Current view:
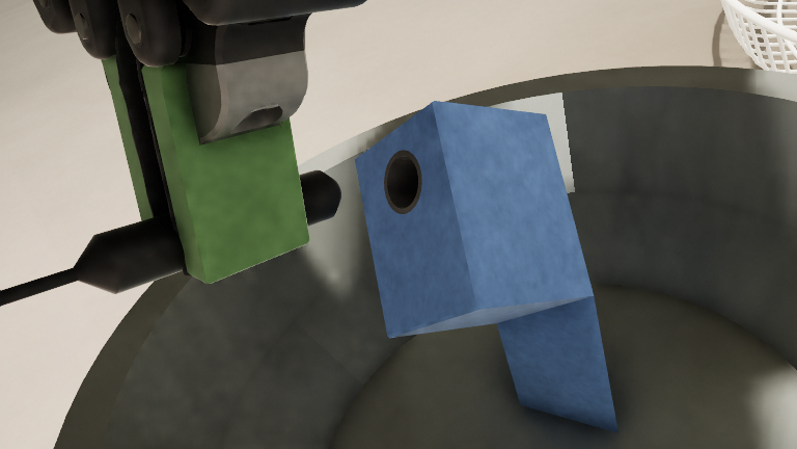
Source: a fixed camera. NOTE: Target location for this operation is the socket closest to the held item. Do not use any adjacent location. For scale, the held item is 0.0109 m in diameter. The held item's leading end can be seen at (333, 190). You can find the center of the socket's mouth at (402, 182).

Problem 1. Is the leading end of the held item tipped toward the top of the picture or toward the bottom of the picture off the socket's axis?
Up
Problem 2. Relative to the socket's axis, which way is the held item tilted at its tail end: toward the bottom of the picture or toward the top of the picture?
Down
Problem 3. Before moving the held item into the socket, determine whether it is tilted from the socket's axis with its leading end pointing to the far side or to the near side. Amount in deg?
Far side, 5 degrees
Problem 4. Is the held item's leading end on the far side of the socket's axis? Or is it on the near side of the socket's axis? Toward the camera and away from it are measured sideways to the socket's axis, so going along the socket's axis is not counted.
Far side
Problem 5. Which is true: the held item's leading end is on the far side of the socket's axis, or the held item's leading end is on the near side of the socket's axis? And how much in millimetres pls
Far side, 3 mm
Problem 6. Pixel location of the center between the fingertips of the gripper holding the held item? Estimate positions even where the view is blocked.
(229, 246)
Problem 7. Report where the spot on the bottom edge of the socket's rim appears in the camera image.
(401, 208)
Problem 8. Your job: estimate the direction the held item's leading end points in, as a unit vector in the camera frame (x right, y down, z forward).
[0.73, -0.29, 0.62]
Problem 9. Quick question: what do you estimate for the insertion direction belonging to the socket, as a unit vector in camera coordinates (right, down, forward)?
[0.81, -0.01, 0.59]
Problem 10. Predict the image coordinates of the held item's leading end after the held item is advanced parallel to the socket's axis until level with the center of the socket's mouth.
(393, 192)
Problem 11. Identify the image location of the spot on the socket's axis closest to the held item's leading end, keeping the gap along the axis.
(341, 180)
